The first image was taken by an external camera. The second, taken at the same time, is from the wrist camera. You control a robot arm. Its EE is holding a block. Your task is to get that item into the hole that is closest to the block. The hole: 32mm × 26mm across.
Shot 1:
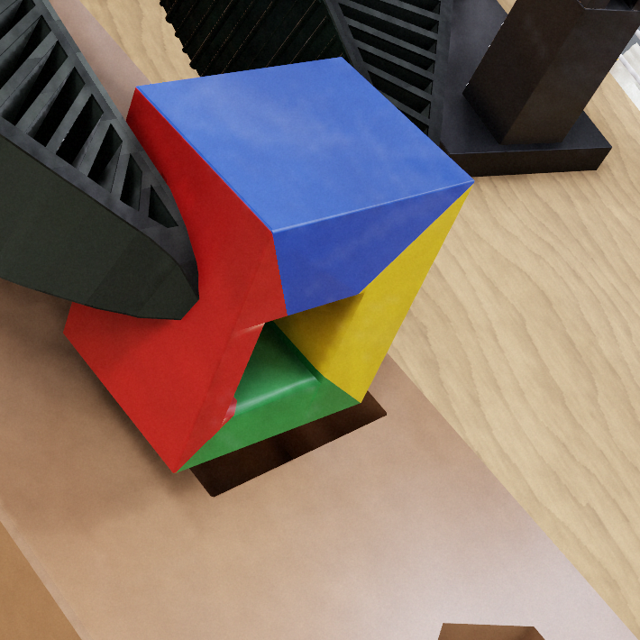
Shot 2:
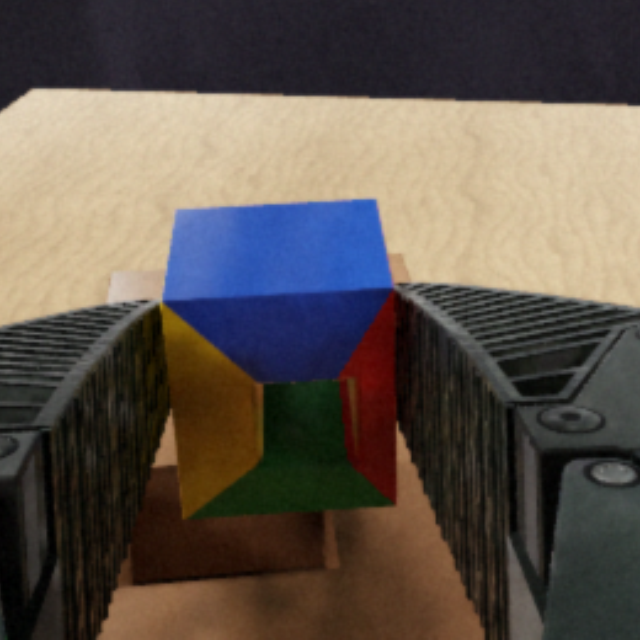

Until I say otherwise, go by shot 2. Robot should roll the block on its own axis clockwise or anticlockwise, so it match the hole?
anticlockwise
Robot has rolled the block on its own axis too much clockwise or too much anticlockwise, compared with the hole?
clockwise
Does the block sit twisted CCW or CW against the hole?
It sits twisted 3° CW.
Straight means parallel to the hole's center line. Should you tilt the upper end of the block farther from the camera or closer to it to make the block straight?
farther
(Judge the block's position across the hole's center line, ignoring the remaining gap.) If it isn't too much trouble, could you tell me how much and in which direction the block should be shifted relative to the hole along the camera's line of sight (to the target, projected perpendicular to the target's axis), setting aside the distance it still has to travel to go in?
1.4 mm toward the camera
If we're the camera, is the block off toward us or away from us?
away from us
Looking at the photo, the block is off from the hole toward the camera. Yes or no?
No
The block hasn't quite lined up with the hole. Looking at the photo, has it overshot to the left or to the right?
It has overshot to the right.
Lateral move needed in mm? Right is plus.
-10.1 mm
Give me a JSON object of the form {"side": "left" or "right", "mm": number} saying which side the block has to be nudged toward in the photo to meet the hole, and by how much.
{"side": "left", "mm": 10.1}
